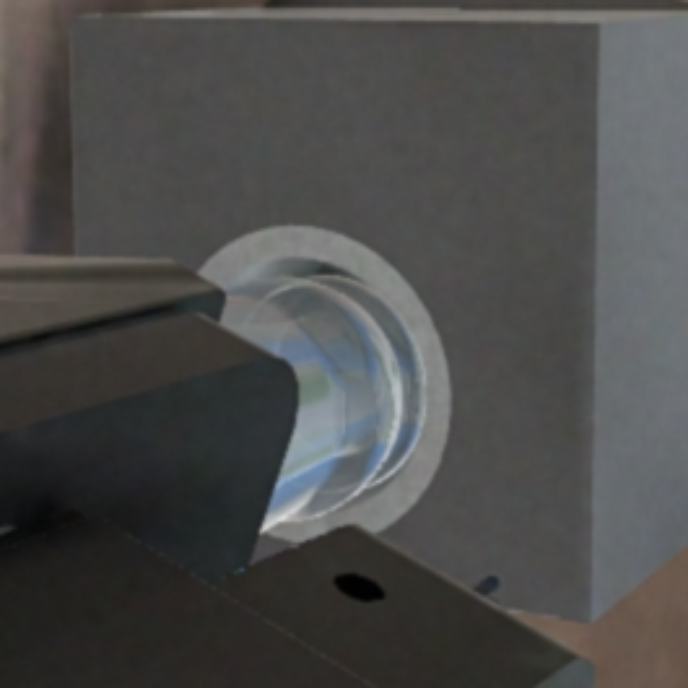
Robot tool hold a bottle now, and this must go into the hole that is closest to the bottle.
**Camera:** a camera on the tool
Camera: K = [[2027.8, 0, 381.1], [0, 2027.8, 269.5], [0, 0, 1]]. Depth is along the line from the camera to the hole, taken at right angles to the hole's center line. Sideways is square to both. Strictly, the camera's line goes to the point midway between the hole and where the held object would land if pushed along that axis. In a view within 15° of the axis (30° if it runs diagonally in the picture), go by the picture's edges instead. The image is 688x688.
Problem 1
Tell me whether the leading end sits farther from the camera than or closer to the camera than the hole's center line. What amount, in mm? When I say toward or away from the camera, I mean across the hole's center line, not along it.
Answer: closer, 14 mm

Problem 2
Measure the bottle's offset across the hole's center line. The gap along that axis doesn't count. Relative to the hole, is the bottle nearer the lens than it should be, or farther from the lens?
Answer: Nearer

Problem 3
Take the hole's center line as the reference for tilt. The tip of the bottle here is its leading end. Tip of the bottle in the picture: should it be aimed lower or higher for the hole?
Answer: higher

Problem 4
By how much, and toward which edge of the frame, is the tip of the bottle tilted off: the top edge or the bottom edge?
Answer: 3° toward the bottom edge

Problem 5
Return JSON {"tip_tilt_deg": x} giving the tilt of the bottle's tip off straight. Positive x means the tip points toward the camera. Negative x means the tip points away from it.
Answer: {"tip_tilt_deg": 4}
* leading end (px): (341, 381)
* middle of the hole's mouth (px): (302, 386)
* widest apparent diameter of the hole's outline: 261 px
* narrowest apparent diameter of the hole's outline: 223 px
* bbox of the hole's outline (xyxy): [191, 258, 420, 514]
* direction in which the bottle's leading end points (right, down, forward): [0.52, -0.11, 0.85]
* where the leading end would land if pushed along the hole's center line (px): (389, 361)
